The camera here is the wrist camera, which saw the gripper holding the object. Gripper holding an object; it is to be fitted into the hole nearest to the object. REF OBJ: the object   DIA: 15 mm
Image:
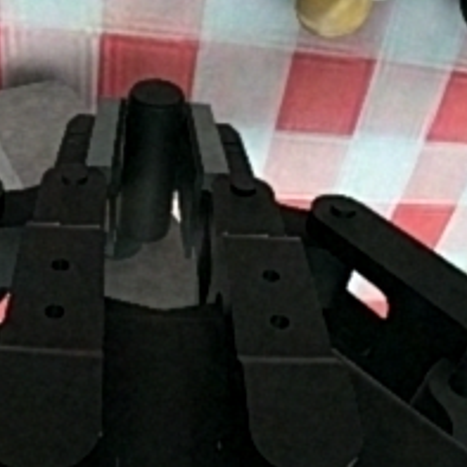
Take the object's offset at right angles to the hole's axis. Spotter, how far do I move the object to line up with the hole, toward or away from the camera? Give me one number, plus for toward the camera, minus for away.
-3.9 mm

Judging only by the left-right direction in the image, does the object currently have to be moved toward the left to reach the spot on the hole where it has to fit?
Yes

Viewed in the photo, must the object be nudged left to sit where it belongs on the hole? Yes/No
Yes

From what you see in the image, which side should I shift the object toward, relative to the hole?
The left
